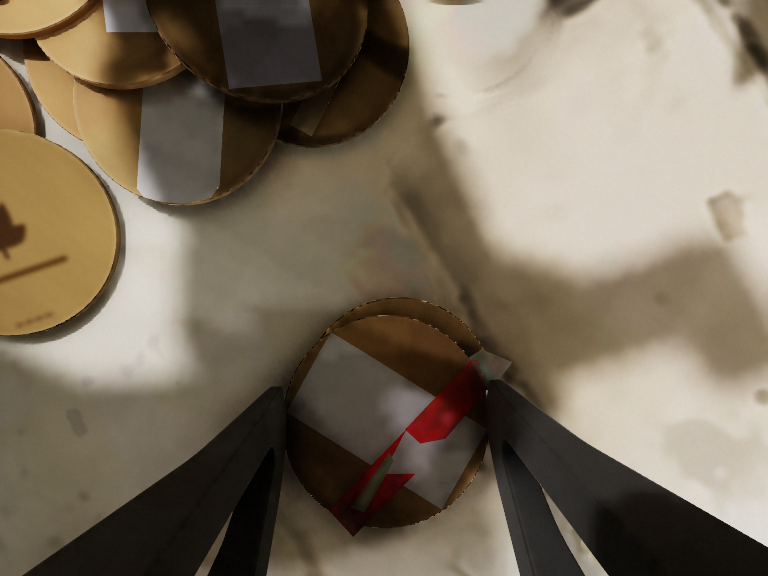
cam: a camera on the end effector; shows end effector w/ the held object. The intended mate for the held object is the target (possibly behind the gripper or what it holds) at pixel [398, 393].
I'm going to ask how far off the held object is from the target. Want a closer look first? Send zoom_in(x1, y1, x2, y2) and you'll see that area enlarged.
zoom_in(190, 200, 560, 570)
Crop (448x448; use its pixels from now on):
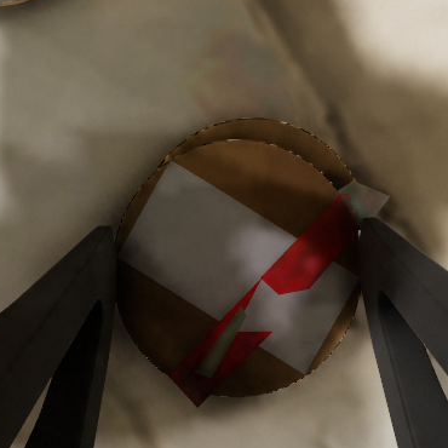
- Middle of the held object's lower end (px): (238, 263)
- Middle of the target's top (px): (253, 233)
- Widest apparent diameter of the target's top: 233 px
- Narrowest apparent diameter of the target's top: 227 px
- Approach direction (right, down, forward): [-0.04, -0.05, 1.00]
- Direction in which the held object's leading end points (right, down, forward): [-0.03, 0.11, 0.99]
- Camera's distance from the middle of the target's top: 12.3 cm
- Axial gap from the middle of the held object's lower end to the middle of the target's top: 7 mm
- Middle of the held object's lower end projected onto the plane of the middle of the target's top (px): (236, 252)
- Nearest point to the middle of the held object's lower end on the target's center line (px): (255, 243)
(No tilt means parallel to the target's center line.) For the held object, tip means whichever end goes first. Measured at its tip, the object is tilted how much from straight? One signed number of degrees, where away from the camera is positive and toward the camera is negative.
+9°
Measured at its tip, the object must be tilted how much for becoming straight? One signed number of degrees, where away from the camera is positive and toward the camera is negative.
-9°
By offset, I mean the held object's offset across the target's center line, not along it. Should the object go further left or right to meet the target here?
right
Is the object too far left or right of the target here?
left
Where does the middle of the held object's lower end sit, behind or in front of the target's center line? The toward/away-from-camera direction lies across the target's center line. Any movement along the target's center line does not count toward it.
Behind
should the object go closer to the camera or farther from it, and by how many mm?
closer to the camera, 4 mm
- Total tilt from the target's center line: 9°
